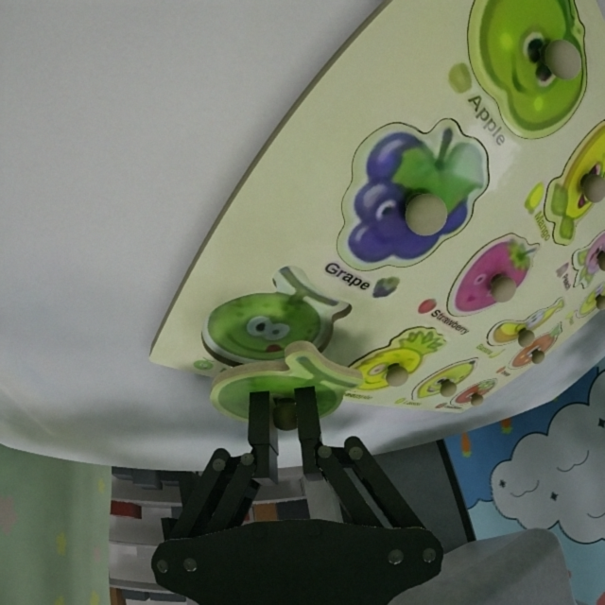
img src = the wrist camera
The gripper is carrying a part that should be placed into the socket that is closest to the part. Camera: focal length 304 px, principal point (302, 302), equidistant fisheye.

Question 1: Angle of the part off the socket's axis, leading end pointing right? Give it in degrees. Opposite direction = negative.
5

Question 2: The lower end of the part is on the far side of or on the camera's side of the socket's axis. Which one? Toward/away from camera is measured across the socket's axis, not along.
far side
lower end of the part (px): (284, 388)
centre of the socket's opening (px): (276, 330)
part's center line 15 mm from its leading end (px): (286, 424)
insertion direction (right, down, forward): [-0.17, -0.73, 0.67]
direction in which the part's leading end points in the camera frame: [-0.08, -0.73, 0.68]
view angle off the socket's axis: 52°
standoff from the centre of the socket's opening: 20 mm
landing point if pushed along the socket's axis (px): (278, 347)
